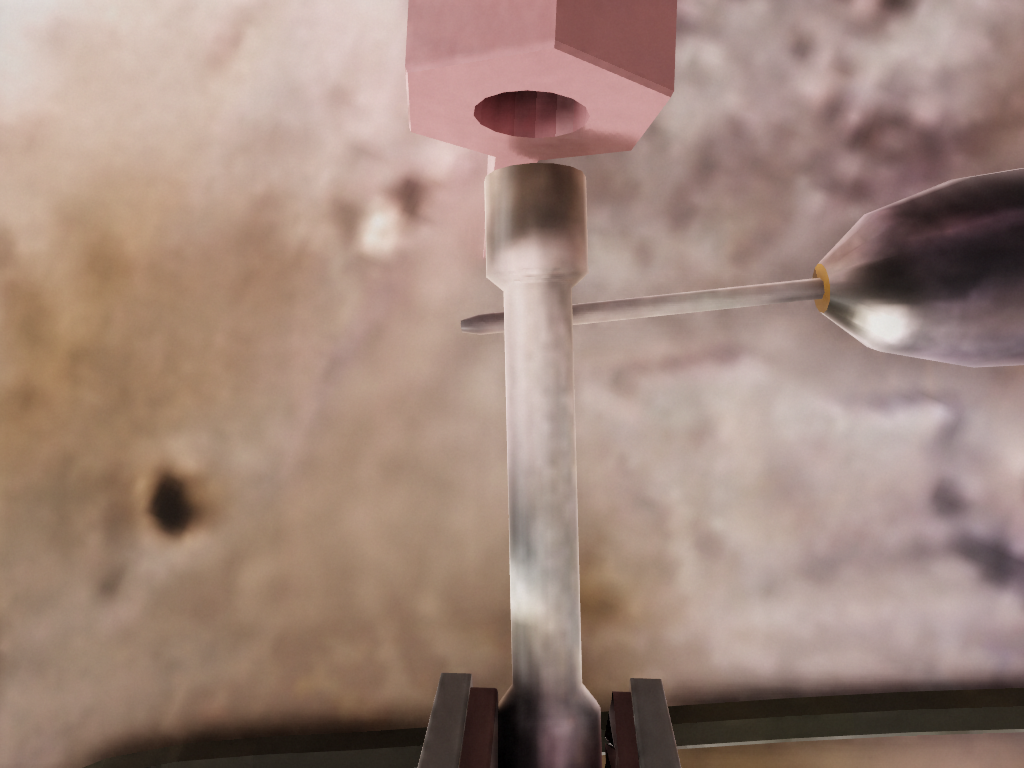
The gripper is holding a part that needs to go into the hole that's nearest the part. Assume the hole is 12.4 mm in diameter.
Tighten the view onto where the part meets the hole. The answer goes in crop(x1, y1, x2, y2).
crop(230, 30, 740, 540)
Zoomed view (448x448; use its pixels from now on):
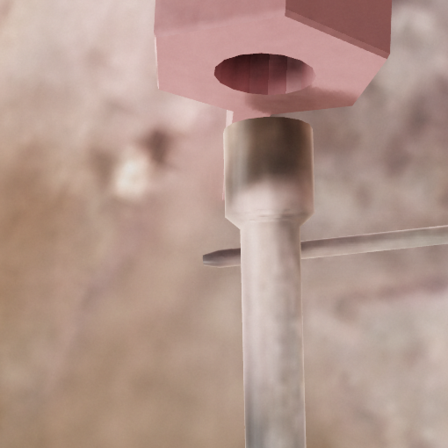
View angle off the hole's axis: 68 deg
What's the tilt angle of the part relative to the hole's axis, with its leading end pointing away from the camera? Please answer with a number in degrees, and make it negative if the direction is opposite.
-1
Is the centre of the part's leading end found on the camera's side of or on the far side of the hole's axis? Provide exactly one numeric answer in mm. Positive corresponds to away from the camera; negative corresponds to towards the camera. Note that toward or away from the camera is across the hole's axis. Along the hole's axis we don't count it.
7.1
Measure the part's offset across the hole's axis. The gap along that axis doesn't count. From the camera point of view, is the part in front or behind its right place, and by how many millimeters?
Behind, 7.1 mm
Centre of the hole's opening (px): (264, 75)
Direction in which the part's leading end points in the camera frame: [-0.02, -1.00, 0.04]
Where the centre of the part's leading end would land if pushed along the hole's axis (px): (269, 97)
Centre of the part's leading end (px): (267, 131)
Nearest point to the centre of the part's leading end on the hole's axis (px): (263, 112)
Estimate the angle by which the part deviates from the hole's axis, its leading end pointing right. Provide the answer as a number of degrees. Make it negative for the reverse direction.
-4
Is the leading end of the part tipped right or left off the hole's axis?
Left
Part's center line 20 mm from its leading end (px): (271, 280)
